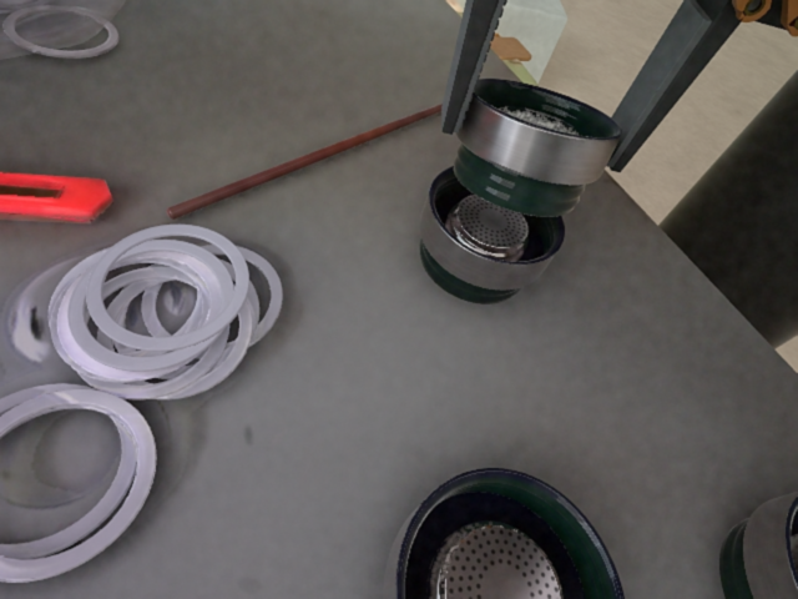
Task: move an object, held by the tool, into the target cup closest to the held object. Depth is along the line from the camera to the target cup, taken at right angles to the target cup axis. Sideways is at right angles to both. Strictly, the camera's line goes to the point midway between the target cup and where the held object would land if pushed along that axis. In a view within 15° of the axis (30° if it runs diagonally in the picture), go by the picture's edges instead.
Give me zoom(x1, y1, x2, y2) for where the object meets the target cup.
zoom(370, 90, 620, 340)
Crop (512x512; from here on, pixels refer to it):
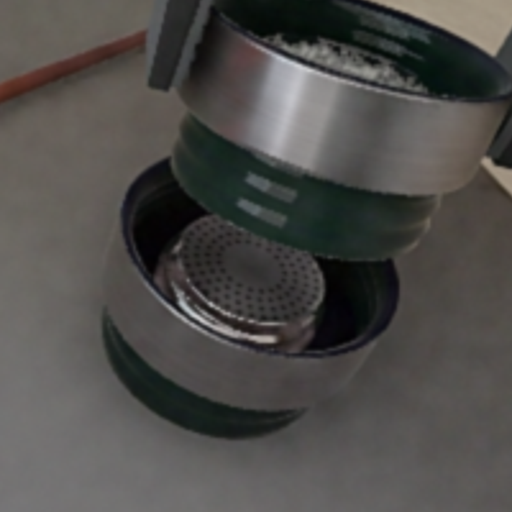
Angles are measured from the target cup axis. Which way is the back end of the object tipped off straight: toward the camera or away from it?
The back end is tipped away from the camera.
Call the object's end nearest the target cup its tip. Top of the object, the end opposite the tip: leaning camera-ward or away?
Away
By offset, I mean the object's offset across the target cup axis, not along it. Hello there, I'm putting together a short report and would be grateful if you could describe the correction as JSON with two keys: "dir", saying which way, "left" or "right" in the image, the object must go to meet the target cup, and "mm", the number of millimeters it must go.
{"dir": "left", "mm": 1.2}
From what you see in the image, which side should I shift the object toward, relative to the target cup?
The left
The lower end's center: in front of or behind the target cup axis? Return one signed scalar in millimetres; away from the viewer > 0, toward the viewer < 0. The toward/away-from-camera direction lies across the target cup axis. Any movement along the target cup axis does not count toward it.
9.4
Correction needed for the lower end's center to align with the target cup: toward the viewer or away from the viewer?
toward
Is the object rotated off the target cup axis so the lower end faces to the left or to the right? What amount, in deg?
6 degrees right
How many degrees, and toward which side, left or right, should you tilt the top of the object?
6 degrees, right
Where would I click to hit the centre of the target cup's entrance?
(262, 245)
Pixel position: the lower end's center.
(294, 194)
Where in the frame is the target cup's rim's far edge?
(299, 172)
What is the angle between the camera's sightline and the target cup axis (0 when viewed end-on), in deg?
52
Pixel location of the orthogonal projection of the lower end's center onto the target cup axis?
(278, 214)
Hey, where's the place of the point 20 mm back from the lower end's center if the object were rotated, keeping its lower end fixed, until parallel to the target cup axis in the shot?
(331, 123)
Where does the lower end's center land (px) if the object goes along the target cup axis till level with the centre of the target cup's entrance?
(278, 225)
